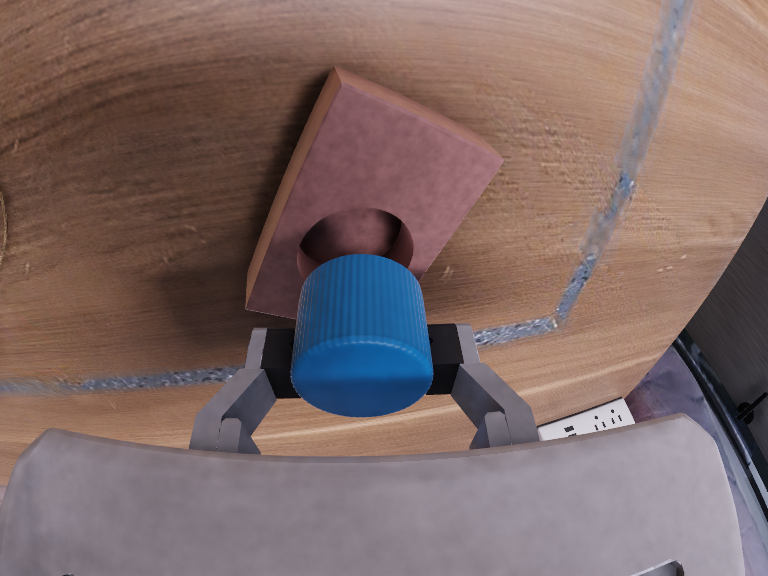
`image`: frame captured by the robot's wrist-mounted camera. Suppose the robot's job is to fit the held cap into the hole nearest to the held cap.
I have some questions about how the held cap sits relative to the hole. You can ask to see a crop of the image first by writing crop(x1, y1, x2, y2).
crop(200, 120, 510, 430)
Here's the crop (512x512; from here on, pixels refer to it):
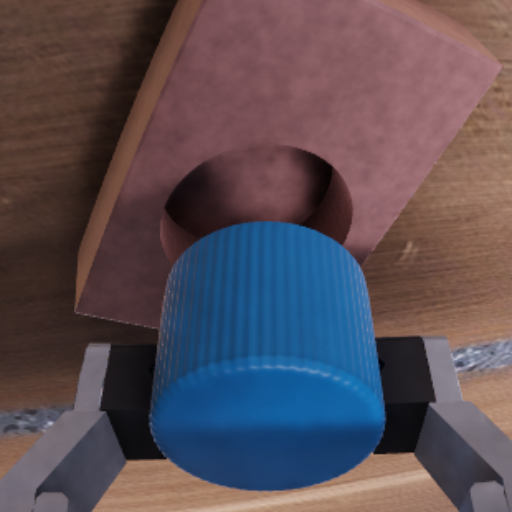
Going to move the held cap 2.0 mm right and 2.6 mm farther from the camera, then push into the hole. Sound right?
Not yet. Swing the held cap's rear end 9° right and 3° farther from the camera, pivoting on its leading end. Then make that move, and guide it straight in.
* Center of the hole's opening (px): (258, 226)
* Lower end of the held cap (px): (266, 301)
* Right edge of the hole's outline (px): (352, 205)
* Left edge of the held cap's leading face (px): (169, 313)
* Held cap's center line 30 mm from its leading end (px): (267, 422)
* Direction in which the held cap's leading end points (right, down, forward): [-0.05, -0.68, 0.73]
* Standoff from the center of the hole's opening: 26.3 mm
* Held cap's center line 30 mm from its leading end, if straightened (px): (295, 422)
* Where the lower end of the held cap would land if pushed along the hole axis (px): (247, 220)
